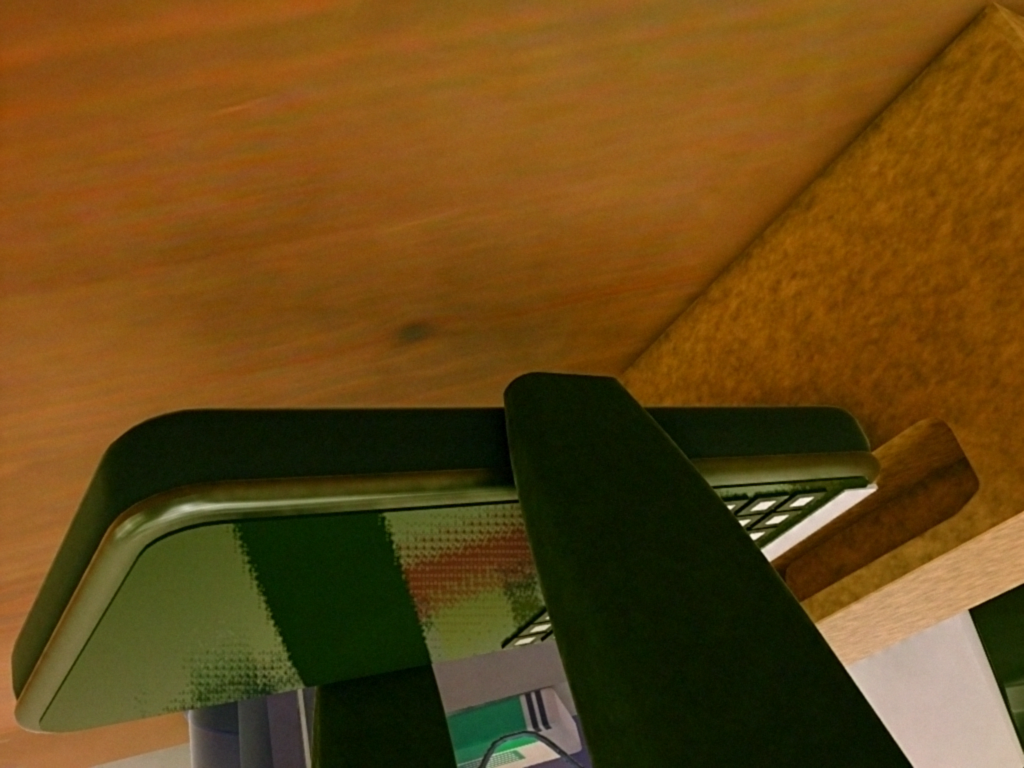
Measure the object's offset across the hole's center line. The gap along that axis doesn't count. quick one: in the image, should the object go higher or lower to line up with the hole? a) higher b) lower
b
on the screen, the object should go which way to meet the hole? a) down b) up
a
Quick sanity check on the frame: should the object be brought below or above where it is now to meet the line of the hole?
Below
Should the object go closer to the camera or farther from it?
Closer
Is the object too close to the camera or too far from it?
Too far
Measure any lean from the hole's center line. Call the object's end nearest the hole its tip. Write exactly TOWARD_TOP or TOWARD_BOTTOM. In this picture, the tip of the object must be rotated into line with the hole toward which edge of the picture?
TOWARD_BOTTOM
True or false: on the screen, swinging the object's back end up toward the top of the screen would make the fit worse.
False
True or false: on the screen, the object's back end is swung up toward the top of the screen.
False
